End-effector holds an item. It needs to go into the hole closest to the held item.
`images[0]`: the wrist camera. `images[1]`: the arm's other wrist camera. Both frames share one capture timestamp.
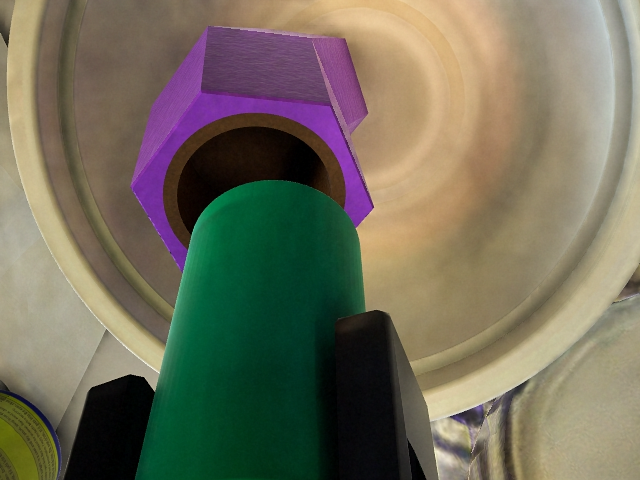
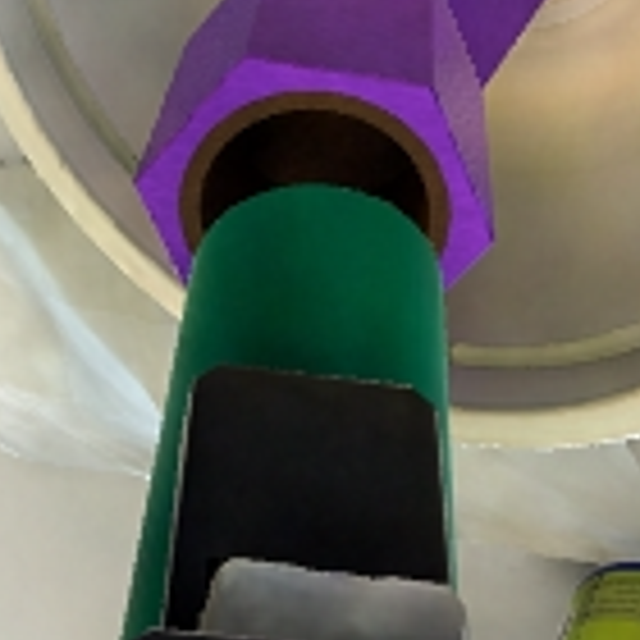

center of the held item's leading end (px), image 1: (275, 251)
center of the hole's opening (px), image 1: (255, 198)
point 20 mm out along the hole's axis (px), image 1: (258, 251)
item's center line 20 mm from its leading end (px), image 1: (270, 328)
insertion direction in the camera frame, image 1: [-0.10, -0.50, 0.86]
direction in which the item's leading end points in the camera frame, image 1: [-0.01, -0.57, 0.82]
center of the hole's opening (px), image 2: (314, 213)
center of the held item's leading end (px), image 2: (316, 284)
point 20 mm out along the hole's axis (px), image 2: (301, 303)
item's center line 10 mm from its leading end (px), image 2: (312, 346)
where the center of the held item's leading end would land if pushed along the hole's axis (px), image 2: (327, 196)
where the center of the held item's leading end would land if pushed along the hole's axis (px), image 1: (271, 199)

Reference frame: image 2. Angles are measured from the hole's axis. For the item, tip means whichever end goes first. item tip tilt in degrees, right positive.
-2

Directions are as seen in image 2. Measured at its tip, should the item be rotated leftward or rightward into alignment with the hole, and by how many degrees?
Rightward, 2°

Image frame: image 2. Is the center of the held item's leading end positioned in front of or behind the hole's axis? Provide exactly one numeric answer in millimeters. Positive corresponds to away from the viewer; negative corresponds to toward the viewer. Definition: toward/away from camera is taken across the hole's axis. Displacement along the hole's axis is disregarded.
-3

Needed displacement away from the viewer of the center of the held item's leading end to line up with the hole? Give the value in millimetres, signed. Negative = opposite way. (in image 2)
3

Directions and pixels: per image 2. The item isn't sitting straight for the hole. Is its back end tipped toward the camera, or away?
Away

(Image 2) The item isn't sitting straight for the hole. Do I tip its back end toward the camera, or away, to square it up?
Toward

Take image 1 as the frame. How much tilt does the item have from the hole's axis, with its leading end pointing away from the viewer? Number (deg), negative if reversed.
-5

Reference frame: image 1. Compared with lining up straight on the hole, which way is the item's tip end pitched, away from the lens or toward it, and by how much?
Toward the lens, 5°
